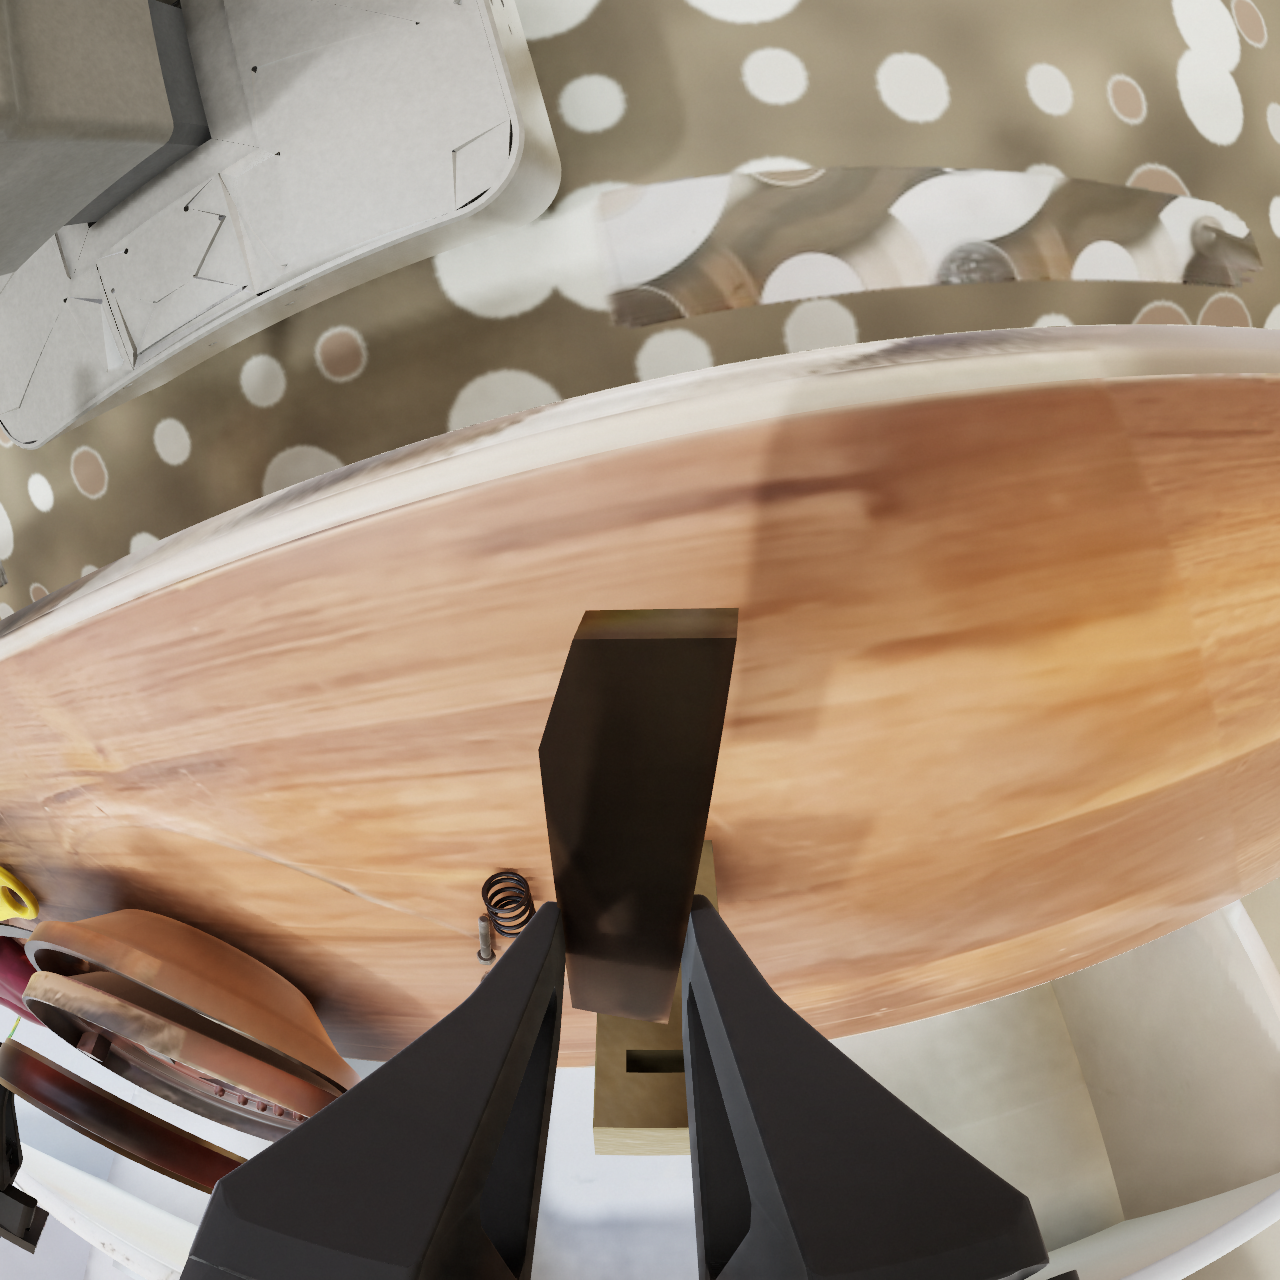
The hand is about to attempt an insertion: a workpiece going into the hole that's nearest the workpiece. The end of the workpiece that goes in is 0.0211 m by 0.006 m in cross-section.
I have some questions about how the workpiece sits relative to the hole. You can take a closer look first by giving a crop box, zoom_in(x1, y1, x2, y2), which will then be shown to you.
zoom_in(470, 780, 890, 1200)
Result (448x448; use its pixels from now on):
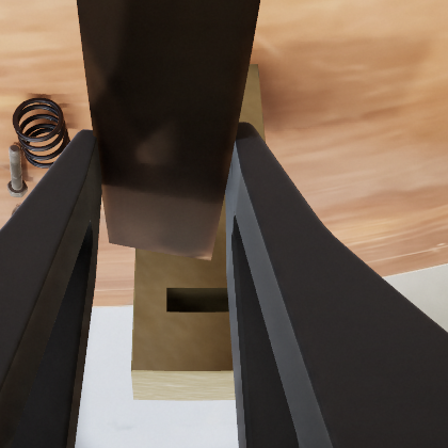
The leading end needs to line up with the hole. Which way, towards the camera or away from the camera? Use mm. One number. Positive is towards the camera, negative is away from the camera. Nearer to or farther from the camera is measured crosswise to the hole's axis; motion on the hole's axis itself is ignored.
0
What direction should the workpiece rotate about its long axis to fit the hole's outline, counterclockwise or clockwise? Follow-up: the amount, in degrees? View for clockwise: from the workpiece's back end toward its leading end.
counterclockwise, 9°
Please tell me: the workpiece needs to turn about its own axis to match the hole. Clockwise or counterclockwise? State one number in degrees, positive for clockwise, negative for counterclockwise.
-9
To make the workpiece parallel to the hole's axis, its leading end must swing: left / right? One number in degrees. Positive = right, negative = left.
-1
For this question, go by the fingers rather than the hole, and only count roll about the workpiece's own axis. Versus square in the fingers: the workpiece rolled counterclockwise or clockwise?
clockwise
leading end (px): (162, 240)
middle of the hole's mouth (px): (211, 299)
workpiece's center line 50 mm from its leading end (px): (167, 106)
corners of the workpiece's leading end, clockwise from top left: (115, 219), (214, 235), (210, 260), (109, 244)
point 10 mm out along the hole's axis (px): (215, 287)
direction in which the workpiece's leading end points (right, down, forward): [-0.04, 0.83, 0.56]
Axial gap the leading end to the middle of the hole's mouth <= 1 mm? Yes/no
no
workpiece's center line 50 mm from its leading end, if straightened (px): (170, 109)
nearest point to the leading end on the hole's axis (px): (225, 250)
